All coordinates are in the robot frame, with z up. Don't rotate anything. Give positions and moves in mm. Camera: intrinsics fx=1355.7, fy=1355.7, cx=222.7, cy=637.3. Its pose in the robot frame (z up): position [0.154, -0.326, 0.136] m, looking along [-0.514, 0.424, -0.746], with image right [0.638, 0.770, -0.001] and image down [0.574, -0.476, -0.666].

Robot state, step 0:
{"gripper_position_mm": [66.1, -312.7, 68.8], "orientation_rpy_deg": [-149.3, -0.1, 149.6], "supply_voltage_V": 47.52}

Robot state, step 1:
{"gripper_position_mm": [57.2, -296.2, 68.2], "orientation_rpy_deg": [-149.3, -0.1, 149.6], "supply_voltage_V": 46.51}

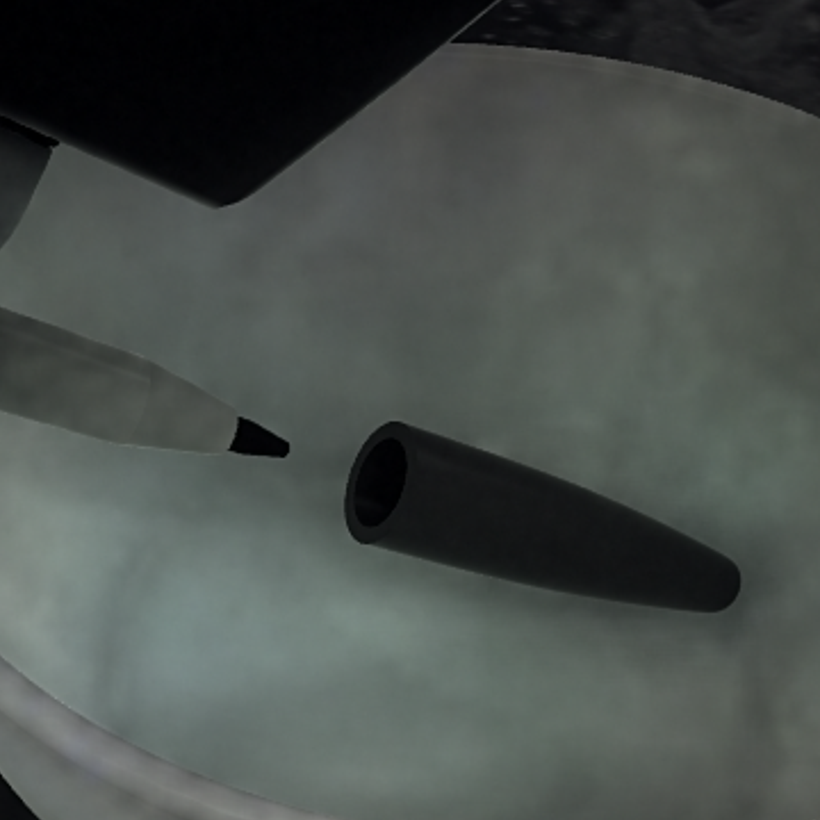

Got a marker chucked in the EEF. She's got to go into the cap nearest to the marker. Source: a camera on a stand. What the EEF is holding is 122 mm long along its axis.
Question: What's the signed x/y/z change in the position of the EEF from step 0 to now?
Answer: [-8.9, 16.5, -0.6]
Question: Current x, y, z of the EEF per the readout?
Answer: [57.2, -296.2, 68.2]
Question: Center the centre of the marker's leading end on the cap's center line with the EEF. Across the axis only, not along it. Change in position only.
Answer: [-1.8, 0.2, -1.4]
